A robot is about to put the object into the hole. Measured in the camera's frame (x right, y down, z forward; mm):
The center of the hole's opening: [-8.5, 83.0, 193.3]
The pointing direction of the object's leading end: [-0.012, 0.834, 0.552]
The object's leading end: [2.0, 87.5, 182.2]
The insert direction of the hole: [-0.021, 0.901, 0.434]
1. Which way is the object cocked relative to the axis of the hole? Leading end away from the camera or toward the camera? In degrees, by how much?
away, 8 deg
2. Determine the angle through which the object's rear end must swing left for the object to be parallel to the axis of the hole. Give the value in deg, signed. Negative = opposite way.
-1
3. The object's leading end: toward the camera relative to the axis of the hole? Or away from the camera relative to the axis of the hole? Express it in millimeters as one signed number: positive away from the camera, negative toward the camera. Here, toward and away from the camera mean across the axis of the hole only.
-11.9
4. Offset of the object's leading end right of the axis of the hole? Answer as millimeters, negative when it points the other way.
10.6
